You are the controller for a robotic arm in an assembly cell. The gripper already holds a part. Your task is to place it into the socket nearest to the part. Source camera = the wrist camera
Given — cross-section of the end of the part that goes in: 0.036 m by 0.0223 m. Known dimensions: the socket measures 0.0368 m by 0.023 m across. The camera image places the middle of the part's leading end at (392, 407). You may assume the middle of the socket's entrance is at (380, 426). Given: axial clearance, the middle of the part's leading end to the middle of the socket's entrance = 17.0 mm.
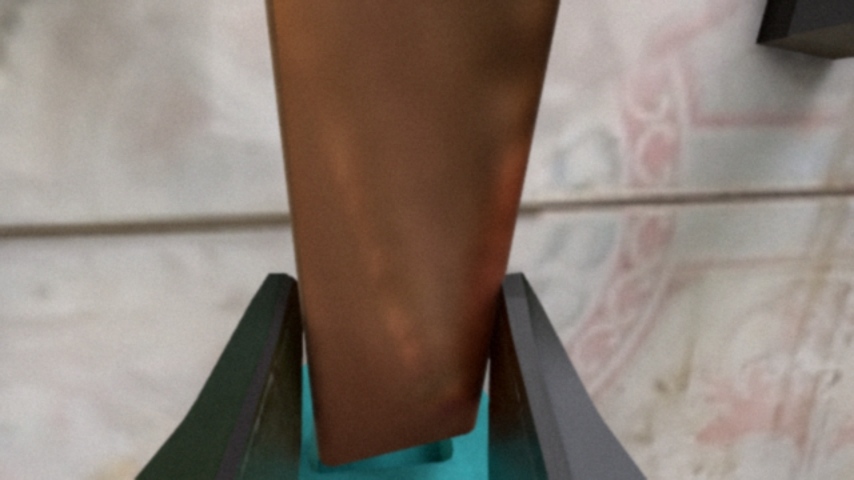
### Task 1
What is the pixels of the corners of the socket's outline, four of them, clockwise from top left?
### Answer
(314, 395), (441, 386), (455, 460), (306, 474)
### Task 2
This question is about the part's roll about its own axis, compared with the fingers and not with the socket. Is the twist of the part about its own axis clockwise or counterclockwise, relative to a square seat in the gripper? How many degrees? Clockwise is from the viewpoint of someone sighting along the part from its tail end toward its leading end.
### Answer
counterclockwise, 15°
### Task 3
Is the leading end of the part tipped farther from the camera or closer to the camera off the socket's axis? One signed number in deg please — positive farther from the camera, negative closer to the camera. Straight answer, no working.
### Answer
1
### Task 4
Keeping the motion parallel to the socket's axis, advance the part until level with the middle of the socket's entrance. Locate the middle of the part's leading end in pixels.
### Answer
(391, 449)
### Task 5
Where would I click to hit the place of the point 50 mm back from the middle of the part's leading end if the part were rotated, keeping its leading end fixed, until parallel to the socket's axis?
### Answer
(395, 227)
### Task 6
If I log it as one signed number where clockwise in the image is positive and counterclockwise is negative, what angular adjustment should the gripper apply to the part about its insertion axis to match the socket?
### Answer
10°
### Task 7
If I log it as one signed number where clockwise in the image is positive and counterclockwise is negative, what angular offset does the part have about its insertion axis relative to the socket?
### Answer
-10°
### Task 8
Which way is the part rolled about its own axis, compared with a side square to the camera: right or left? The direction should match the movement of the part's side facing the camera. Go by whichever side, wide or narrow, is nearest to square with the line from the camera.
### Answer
right
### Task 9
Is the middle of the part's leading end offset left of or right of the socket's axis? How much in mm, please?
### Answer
right, 3 mm
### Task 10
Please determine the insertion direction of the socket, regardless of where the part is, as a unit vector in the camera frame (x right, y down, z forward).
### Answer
[-0.05, 0.84, 0.55]
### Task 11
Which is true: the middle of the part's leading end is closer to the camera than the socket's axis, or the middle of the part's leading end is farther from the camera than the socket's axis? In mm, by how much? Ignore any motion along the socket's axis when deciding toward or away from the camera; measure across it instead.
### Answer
closer, 7 mm
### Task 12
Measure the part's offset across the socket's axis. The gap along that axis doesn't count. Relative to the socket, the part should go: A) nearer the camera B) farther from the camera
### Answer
B
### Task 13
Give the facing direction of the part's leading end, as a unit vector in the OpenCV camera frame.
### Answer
[-0.07, 0.83, 0.55]
